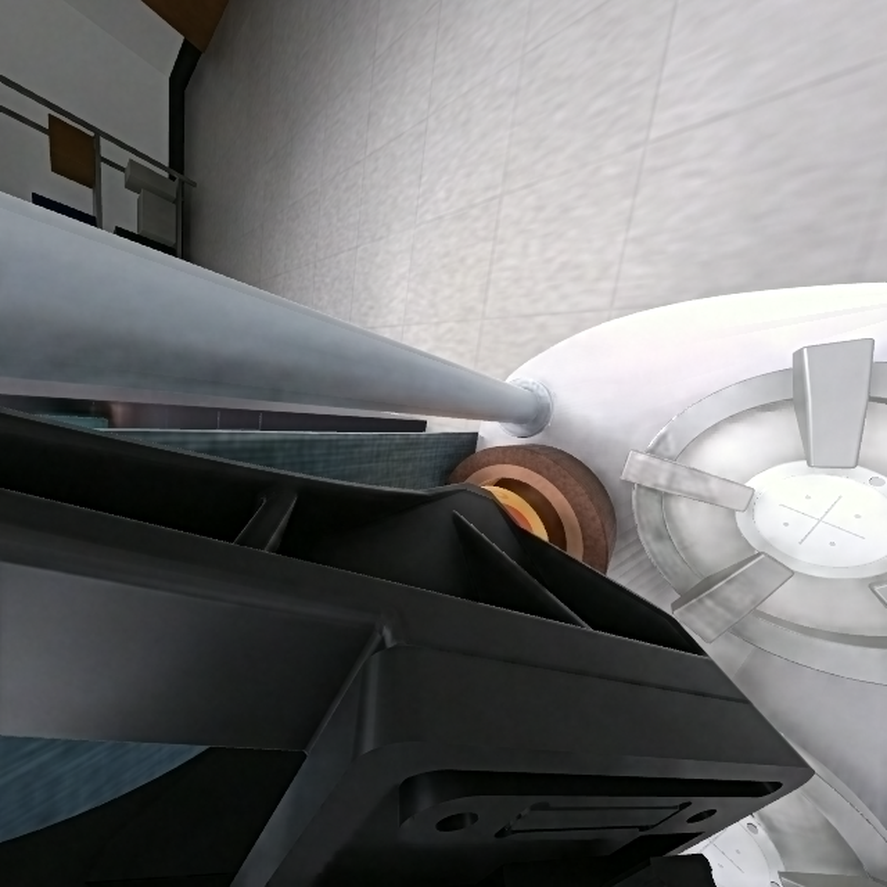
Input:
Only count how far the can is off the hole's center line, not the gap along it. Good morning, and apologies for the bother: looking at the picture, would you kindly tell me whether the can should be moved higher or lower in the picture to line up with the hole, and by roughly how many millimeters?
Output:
Lower, by 2.0 mm
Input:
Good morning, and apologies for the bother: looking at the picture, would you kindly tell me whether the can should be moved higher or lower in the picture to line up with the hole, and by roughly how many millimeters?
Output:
Lower, by 2.0 mm
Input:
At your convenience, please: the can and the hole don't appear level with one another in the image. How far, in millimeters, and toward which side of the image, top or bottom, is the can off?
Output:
Toward the top, 2.0 mm
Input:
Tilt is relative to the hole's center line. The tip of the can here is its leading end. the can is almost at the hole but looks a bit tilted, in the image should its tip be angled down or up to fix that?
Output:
its tip should be angled up.
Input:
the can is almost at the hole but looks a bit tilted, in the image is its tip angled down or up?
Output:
its tip is angled down.
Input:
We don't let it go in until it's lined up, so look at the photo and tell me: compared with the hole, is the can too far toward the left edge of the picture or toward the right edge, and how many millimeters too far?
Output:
Toward the right edge, 2.5 mm
